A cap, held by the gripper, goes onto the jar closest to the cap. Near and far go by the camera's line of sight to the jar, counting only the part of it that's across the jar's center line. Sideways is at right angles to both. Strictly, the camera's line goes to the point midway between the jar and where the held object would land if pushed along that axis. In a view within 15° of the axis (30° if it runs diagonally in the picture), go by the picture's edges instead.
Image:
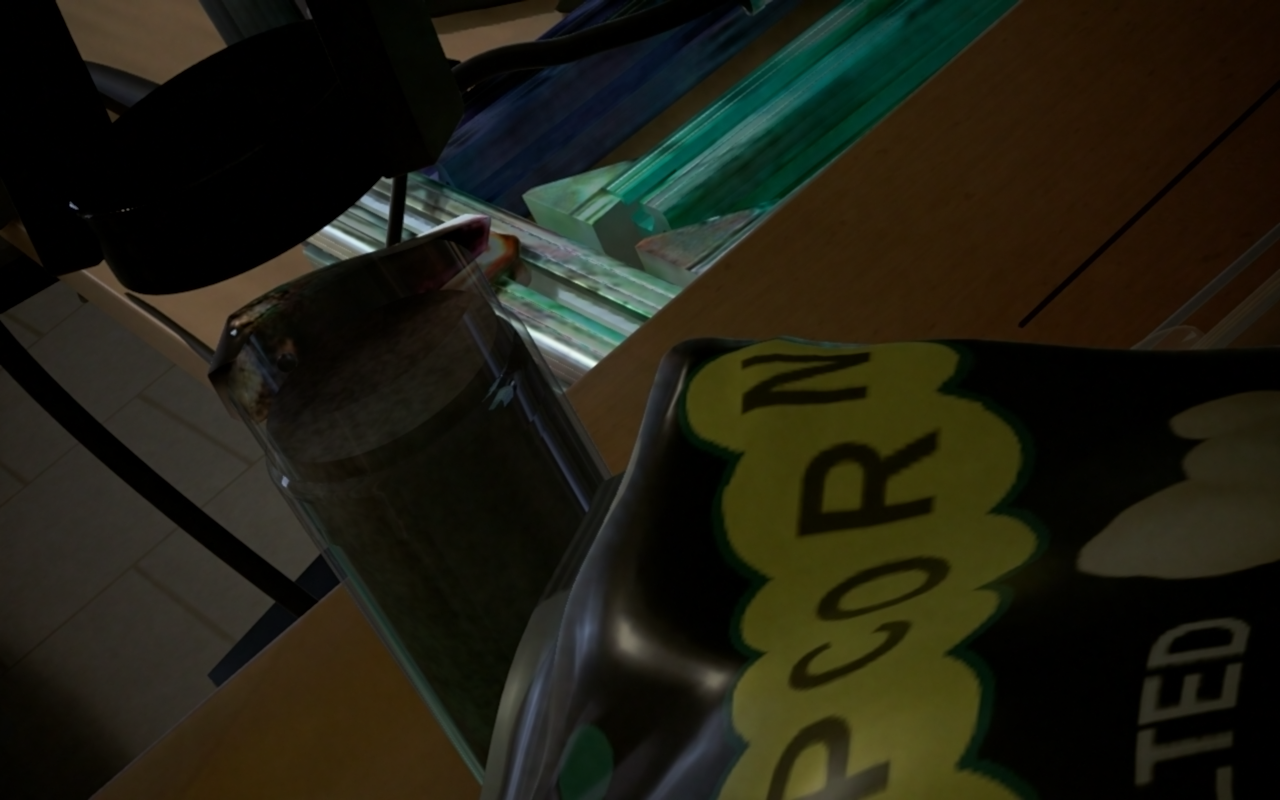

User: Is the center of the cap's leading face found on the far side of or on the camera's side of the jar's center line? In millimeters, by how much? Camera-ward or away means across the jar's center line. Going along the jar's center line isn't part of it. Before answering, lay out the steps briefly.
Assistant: Bottom at (263, 191), jar at (380, 372)
Gap along the axis ≈ 33.3 mm
Pushed straight on, it lands at (382, 379)
Its miss has a component of 6.4 px towards the camera
Scale that way ≈ 3.4 px/mm
Offset = 6.4 / 3.4 = 1.9 mm
Answer: Camera's side, 1.9 mm

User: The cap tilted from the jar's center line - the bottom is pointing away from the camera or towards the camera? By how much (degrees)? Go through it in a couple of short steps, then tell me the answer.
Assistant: If it were straight, the cap would be seen about 67° from end-on
It's seen about 69° from end-on
Its top leans 69 - 67 = 2° away from the camera, so its bottom points towards the camera
Answer: Towards, 2°

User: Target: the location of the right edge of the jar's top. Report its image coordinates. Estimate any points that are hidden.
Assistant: (491, 303)

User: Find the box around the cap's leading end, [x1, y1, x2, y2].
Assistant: [116, 94, 413, 297]

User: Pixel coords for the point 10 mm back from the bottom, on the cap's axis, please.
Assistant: (225, 130)

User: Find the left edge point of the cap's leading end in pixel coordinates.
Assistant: (117, 279)

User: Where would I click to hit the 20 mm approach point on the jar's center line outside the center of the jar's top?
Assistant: (311, 263)

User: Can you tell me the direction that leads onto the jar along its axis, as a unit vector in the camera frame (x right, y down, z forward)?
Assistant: [0.41, 0.74, 0.53]

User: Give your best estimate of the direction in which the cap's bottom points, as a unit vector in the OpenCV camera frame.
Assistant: [0.42, 0.76, 0.50]
